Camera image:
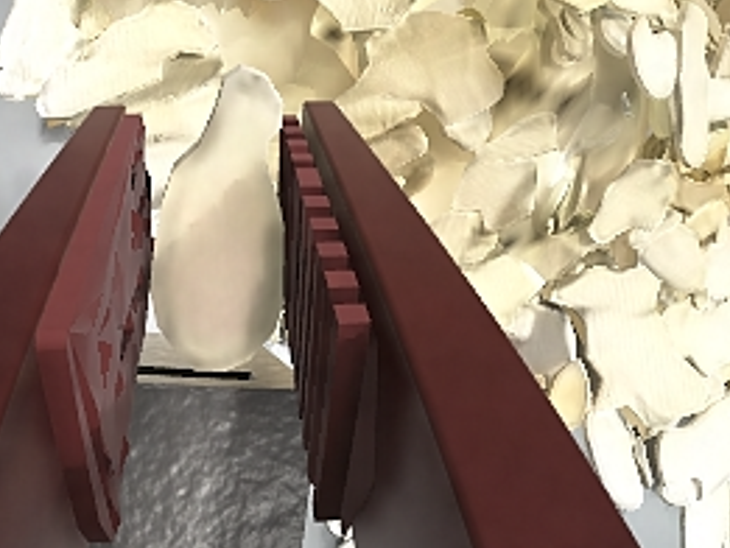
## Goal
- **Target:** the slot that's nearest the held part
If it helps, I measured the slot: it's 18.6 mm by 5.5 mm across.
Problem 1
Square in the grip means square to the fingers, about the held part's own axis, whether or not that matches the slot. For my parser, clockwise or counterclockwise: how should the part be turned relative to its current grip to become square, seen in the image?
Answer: clockwise
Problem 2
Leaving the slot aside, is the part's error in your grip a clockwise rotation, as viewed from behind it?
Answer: No
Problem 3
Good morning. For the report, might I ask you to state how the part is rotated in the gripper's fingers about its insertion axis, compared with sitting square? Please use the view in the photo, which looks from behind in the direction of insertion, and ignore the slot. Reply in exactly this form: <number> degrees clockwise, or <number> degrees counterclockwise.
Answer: 7 degrees counterclockwise
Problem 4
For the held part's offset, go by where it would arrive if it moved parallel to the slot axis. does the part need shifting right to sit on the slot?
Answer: no
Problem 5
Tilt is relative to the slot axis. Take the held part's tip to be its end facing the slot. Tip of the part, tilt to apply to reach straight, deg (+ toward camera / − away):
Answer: 14°
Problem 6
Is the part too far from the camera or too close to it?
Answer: Too close to the camera, by 5.8 mm.
